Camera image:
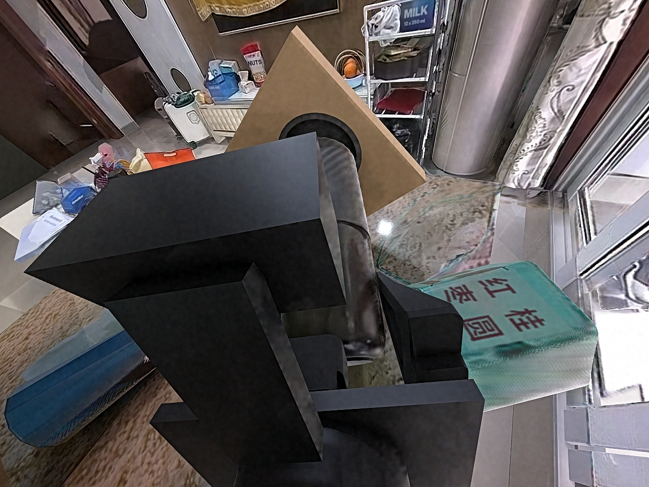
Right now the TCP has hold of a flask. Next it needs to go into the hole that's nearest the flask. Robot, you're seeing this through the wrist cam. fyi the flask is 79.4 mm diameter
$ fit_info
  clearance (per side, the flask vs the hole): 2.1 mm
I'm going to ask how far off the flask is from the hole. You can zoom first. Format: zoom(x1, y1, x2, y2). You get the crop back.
zoom(150, 20, 540, 410)
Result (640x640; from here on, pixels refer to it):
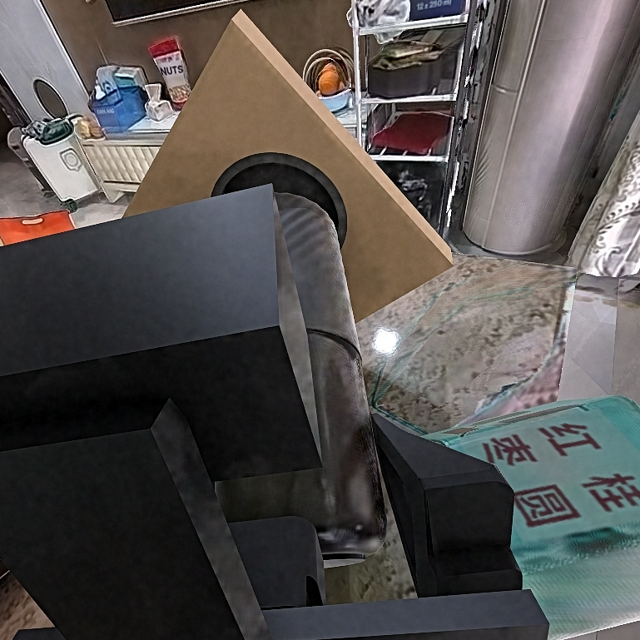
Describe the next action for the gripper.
Tilt the flask's tail end 13 degrees to the left, pivoting on its leading end. Move the flask 3 mm to the left and 2 mm further from the camera. Then guide it straight in.
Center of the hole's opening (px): (277, 225)
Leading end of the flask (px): (275, 249)
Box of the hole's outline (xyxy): [218, 163, 338, 273]
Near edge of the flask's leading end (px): (291, 192)
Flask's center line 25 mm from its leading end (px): (278, 277)
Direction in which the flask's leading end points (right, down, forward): [-0.07, -0.85, 0.53]
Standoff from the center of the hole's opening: 28 mm
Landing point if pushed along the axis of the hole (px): (282, 224)
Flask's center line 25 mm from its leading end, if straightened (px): (269, 274)
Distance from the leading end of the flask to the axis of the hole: 4 mm
